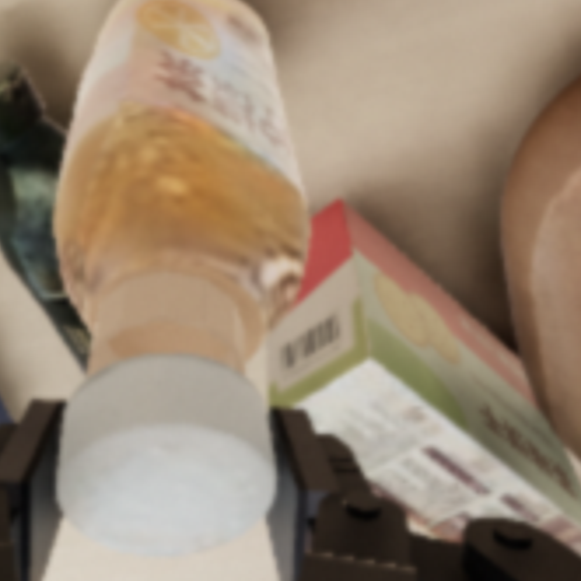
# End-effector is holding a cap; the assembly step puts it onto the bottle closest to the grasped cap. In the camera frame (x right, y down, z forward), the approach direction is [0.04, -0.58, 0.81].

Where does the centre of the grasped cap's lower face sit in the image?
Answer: (164, 421)
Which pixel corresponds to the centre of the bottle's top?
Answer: (165, 374)
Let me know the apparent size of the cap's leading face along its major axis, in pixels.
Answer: 203
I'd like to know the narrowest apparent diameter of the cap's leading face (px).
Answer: 132
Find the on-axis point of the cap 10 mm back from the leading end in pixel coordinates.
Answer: (166, 465)
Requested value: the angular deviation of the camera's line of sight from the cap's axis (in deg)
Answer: 51
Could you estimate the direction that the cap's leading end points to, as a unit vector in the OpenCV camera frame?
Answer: [-0.04, -0.59, 0.81]
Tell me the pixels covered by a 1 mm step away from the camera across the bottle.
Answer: 3.3
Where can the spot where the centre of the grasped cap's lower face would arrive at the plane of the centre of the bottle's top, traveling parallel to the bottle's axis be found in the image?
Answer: (169, 362)
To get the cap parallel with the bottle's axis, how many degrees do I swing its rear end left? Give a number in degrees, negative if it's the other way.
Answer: 5
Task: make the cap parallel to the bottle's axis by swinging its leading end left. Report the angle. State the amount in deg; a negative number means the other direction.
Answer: -5
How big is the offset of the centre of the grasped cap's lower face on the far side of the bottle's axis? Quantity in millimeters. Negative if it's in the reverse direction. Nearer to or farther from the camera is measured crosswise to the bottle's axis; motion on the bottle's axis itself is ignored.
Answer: -3.6
